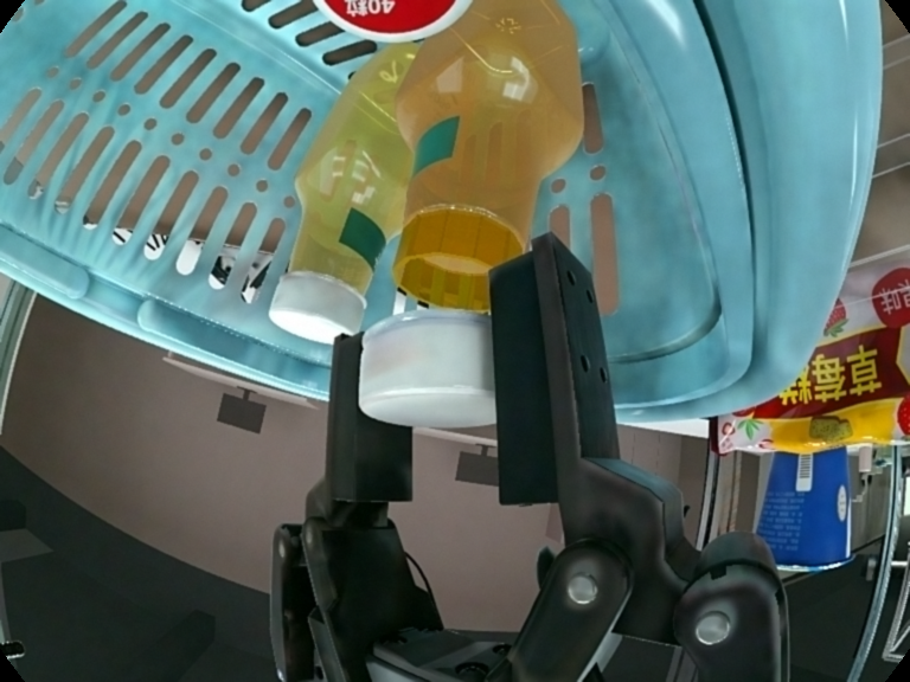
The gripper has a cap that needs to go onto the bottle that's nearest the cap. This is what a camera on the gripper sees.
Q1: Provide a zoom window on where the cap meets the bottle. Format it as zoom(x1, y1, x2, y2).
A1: zoom(330, 250, 560, 480)
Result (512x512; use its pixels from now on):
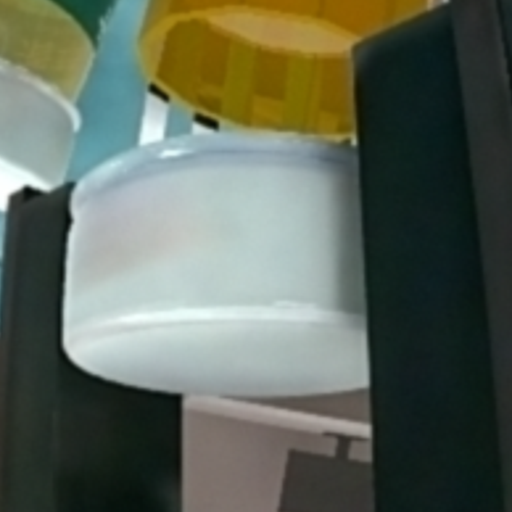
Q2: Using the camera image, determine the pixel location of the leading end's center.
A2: [250, 213]
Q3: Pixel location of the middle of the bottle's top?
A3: [274, 82]
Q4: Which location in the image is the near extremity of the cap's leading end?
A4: [263, 128]
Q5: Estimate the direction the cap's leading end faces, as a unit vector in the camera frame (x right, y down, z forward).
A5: [-0.01, -0.92, 0.40]
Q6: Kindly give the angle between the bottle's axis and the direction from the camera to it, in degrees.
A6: 64°
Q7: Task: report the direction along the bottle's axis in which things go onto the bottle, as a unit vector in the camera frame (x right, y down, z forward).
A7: [0.17, -0.94, 0.30]
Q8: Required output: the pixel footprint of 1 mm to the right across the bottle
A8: 8.6
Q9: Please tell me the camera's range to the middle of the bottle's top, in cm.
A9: 9.8 cm
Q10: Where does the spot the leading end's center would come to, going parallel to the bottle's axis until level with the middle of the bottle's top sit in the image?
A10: [276, 81]
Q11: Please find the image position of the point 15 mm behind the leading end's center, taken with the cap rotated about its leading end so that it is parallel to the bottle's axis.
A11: [224, 347]
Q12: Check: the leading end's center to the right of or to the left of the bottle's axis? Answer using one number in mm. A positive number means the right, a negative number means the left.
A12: 0
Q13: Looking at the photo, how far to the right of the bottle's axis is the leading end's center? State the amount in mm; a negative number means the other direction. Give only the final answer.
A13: 0
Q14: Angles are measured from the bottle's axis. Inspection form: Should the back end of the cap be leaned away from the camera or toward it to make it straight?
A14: The back end should be leaned 6° away from the camera.
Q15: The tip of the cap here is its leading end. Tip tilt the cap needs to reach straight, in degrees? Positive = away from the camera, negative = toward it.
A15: -6°
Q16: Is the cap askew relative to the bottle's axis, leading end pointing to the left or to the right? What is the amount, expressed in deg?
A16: Left, 10°
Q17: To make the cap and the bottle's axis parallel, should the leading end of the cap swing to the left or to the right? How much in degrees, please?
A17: Right, 10°
